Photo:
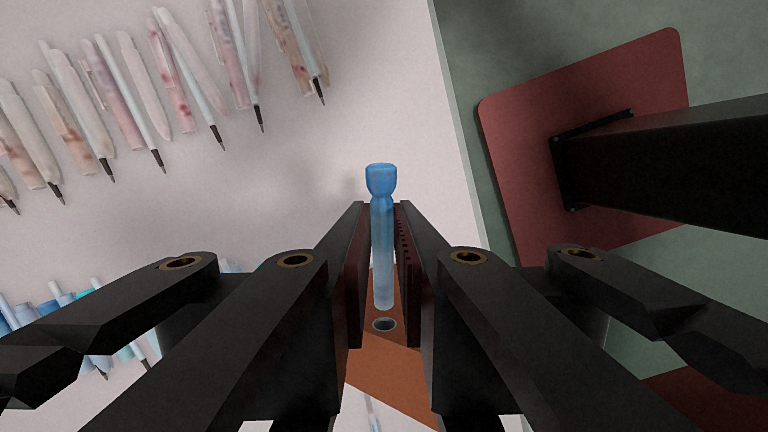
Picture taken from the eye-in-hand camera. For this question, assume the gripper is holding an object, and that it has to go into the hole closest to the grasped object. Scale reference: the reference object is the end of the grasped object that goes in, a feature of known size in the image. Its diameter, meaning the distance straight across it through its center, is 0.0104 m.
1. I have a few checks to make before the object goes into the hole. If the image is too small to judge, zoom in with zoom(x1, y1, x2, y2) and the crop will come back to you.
zoom(320, 190, 480, 350)
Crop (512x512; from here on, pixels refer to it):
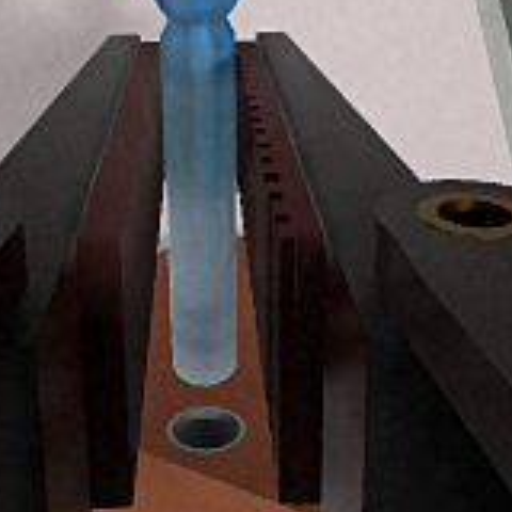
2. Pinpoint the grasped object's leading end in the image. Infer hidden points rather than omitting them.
(204, 362)
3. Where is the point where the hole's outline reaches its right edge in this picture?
(240, 427)
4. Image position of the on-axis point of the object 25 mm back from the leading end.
(201, 237)
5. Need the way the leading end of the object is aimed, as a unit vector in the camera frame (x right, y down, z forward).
[0.02, 0.91, 0.40]
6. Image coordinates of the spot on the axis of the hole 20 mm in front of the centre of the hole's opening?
(203, 322)
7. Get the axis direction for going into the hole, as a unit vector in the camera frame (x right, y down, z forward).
[0.03, 0.98, 0.20]
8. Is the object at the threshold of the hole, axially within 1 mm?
no
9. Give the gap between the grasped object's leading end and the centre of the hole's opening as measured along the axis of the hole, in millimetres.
14
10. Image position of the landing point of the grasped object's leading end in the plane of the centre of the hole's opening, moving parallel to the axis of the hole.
(206, 437)
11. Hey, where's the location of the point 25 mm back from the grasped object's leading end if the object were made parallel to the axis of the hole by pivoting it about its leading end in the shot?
(200, 222)
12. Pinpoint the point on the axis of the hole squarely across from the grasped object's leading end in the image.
(204, 355)
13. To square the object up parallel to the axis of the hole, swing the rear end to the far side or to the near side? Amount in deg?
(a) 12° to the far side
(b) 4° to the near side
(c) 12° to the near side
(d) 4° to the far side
a
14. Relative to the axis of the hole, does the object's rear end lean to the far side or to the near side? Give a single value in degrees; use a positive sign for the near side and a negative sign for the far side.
12
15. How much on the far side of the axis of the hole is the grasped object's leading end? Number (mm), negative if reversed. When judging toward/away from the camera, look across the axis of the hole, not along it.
-3
